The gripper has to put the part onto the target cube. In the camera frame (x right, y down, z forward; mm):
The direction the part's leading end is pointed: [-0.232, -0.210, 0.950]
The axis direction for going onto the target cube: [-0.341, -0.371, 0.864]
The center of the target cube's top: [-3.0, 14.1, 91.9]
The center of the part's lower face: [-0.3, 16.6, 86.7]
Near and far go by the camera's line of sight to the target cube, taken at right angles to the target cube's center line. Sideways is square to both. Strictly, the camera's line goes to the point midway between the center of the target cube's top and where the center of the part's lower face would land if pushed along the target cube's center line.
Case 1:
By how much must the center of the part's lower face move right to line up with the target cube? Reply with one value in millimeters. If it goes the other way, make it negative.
0
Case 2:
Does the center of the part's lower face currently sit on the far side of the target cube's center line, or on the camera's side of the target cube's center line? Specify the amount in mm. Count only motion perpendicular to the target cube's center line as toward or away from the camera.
0 mm
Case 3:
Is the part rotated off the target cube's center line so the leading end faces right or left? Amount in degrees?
Right, 1 degree
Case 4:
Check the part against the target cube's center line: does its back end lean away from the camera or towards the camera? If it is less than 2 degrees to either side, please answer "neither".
Towards
